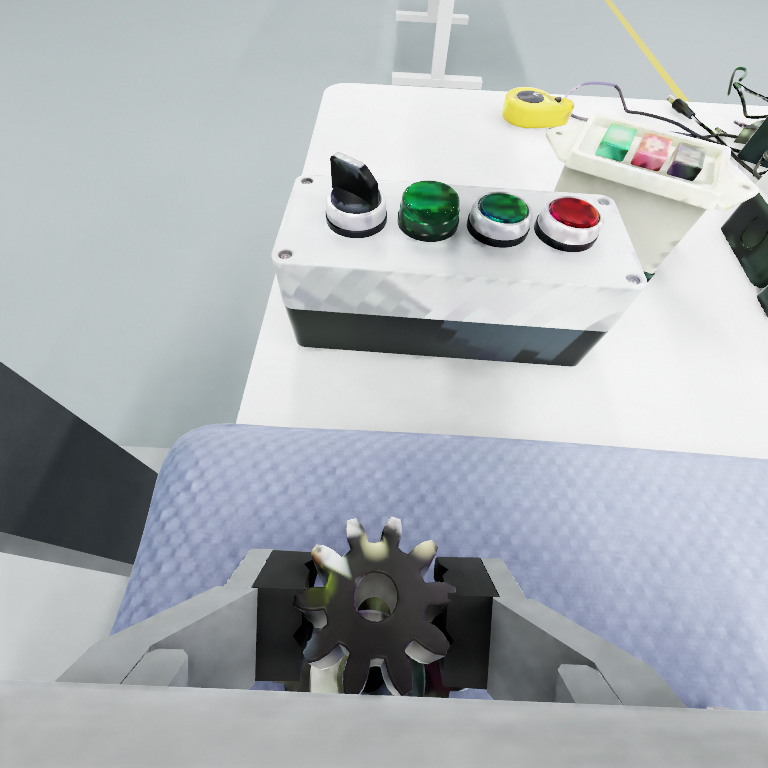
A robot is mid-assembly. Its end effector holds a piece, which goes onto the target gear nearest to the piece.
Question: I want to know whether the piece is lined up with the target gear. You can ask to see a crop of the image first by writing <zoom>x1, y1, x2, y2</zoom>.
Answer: <zoom>170, 388, 550, 768</zoom>
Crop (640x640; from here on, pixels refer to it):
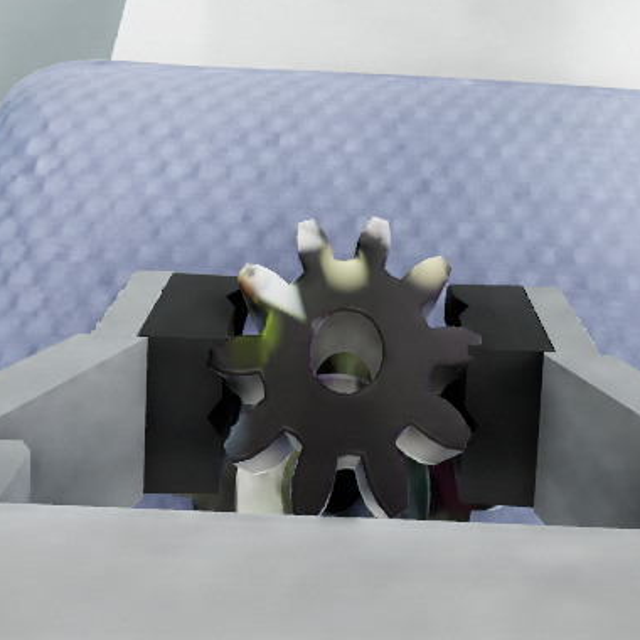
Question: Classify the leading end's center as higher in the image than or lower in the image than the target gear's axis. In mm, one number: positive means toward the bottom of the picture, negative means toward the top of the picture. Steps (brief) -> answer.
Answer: Leading end at (343, 384), target gear at (332, 487)
Gap along the axis ≈ 8.3 mm
Pushed straight on, it lands at (342, 385)
Its miss has a component of 101.7 px toward the top of the picture
Scale that way ≈ 8.36 px/mm
Offset = 101.7 / 8.36 = 12.2 mm
So: -12.2
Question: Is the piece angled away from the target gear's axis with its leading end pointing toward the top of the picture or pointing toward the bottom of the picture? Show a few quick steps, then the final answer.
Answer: Leading end at (343, 384)
20 mm back along its center line: (345, 358)
If it were straight, that would be at (344, 382)
The difference has a component of 24.1 px toward the top of the picture
At about 10.17 px/mm, that's 24.1 / 10.17 = 2.4 mm
Its tail end leans asin(2.4 / 20) = 7° that way, so its leading end points toward the bottom of the picture
So: Down
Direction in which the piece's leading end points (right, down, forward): [-0.03, 0.62, 0.78]
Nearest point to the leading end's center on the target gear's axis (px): (332, 495)
